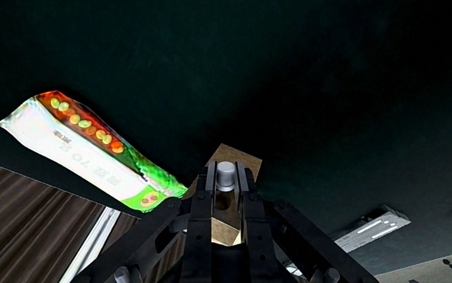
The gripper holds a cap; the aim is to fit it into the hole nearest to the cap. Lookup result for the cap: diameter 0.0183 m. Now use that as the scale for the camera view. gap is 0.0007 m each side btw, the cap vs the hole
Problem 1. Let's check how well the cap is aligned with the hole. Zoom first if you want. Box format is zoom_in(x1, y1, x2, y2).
zoom_in(160, 130, 260, 230)
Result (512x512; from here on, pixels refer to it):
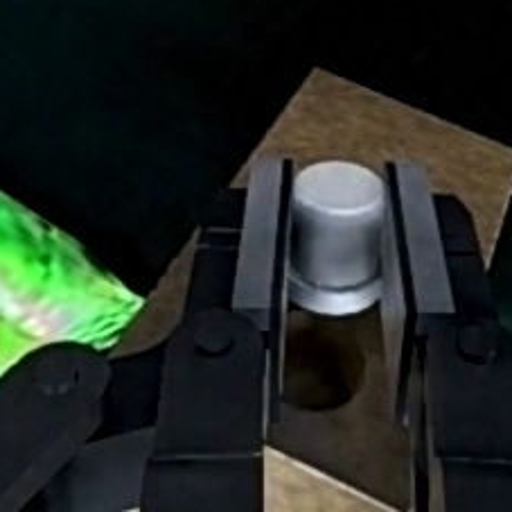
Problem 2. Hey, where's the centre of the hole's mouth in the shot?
(310, 358)
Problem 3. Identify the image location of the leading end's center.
(331, 278)
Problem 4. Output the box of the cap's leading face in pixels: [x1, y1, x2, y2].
[277, 244, 385, 316]
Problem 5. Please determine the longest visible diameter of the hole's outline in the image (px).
117
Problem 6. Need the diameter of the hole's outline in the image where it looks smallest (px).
97
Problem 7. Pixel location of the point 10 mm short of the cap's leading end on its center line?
(335, 230)
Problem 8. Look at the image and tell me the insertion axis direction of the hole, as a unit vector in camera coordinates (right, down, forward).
[-0.22, 0.78, 0.58]
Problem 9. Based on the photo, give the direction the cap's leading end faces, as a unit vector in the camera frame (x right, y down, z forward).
[-0.07, 0.90, 0.44]
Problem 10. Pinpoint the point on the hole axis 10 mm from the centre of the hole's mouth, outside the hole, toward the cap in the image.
(322, 322)
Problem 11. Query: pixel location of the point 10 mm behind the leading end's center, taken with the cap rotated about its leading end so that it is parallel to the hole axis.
(344, 238)
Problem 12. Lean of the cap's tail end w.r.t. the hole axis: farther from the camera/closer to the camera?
farther
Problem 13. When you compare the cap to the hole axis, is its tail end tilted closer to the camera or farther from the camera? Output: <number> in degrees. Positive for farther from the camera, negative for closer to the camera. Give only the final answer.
8
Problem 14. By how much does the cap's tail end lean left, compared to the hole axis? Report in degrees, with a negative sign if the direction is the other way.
11
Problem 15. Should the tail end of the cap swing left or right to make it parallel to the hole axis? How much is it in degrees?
11° right
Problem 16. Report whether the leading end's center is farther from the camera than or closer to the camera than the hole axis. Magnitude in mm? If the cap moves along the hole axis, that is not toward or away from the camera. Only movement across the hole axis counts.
7.7 mm farther
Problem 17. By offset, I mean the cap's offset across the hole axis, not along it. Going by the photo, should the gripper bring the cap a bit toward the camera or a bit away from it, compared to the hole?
A bit toward the camera, 7.7 mm.
